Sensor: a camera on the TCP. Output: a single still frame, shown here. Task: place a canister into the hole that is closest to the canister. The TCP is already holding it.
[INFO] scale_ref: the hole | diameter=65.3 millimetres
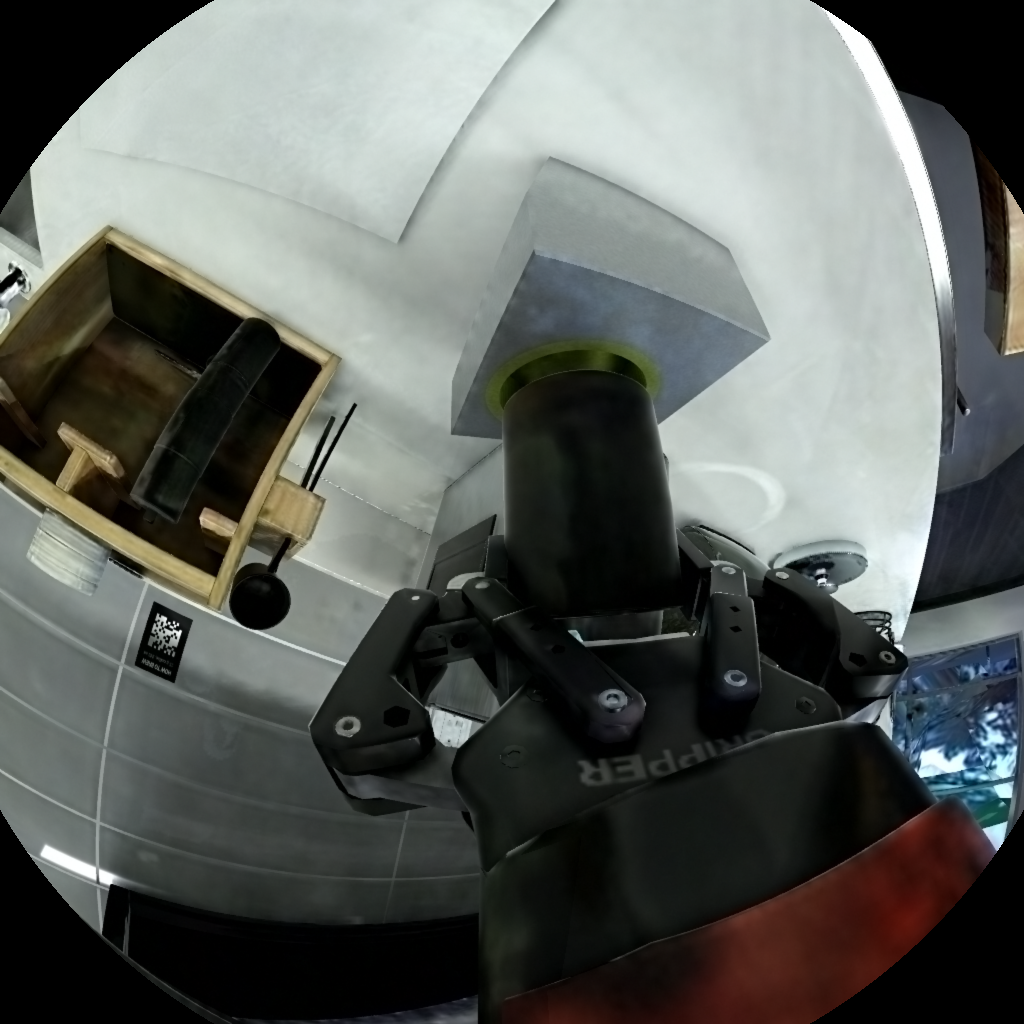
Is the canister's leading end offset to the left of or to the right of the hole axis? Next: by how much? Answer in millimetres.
0.8 mm right
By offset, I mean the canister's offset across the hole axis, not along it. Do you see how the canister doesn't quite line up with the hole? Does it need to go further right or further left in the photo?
It needs to go further left.
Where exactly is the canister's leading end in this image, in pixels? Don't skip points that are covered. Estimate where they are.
(577, 411)
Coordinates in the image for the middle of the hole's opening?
(573, 395)
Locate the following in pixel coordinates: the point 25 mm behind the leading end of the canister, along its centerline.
(583, 465)
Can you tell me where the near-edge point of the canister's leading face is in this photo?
(571, 367)
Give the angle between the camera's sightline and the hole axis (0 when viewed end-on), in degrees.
58
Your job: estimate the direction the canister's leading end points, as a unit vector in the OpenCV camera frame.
[-0.04, -0.96, 0.29]
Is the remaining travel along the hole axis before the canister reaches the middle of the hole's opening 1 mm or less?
No
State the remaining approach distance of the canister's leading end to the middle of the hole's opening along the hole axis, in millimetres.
9.4 mm
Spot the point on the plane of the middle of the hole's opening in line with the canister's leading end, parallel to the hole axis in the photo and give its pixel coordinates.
(574, 392)
